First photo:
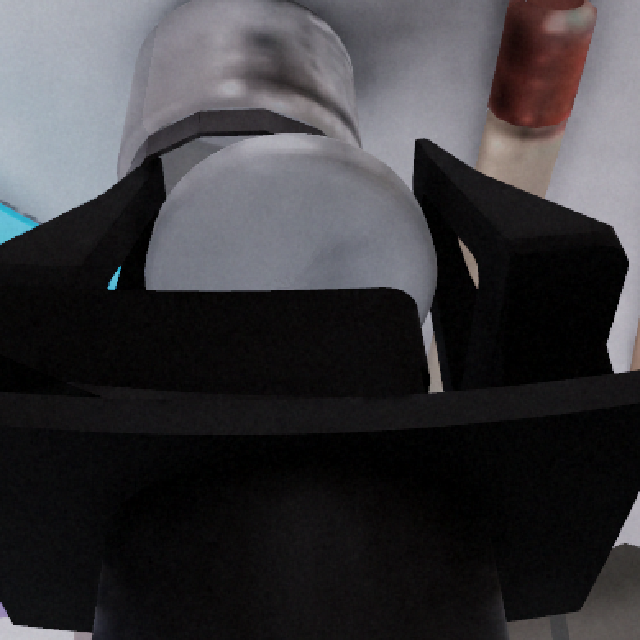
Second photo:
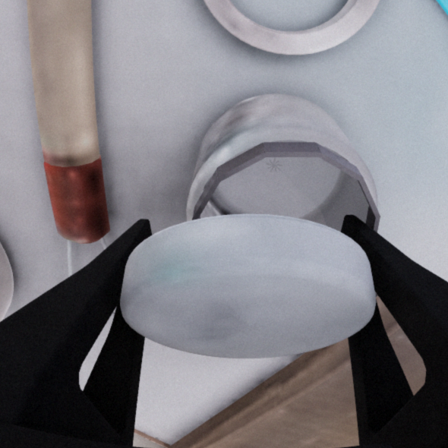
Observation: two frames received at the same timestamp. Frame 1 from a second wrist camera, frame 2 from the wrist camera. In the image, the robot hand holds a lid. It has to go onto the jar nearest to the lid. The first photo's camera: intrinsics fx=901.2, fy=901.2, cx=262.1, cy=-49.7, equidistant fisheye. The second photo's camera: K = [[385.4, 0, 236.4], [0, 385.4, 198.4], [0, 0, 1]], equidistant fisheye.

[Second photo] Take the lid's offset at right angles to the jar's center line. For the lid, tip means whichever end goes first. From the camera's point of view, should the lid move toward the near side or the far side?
Toward the near side.
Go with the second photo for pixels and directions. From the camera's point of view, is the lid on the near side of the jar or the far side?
The far side.
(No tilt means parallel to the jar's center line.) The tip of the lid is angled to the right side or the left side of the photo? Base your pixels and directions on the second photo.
It is angled to the right side.
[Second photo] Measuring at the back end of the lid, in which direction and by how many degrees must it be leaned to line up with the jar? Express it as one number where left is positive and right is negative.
-3°
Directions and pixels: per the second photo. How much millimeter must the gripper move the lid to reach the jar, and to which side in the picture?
12 mm to the right
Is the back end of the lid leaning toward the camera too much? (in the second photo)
No
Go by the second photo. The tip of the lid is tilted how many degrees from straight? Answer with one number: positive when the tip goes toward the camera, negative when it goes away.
+22°
